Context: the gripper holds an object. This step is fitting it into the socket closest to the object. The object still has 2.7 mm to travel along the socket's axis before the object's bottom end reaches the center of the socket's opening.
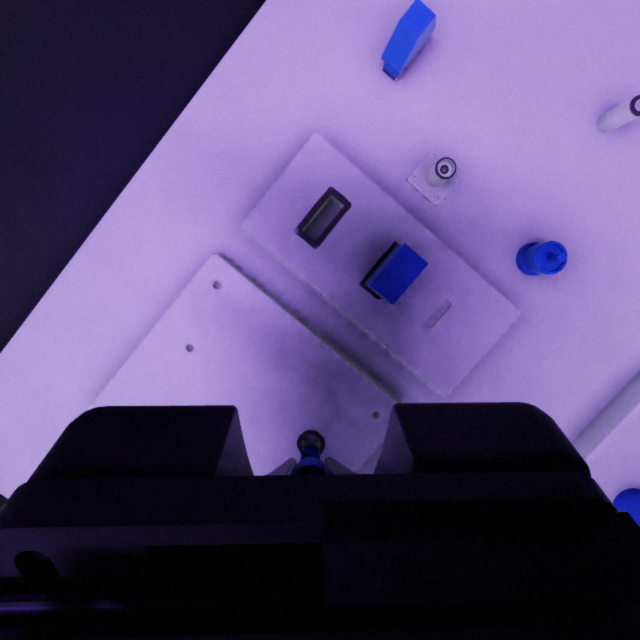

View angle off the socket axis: 25°
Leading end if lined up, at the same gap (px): (310, 446)
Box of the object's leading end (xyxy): [300, 443, 319, 461]
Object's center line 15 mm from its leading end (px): (310, 466)
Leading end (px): (310, 452)
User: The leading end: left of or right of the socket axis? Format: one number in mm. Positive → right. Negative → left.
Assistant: -0.2
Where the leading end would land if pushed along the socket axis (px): (310, 449)
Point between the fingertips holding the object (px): (308, 466)
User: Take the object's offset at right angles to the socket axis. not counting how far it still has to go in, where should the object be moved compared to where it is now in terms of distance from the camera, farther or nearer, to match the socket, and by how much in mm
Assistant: nearer, 2.8 mm
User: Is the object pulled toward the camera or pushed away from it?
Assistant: pushed
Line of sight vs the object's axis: 22°
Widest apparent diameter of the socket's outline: 20 px
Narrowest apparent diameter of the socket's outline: 18 px
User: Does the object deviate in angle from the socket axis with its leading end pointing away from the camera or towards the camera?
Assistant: Away
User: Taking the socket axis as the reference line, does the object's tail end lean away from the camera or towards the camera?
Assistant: Towards
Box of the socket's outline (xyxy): [301, 434, 320, 453]
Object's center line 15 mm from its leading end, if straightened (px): (309, 469)
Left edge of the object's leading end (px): (300, 452)
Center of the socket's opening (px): (311, 443)
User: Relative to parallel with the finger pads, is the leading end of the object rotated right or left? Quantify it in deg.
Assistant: 0°
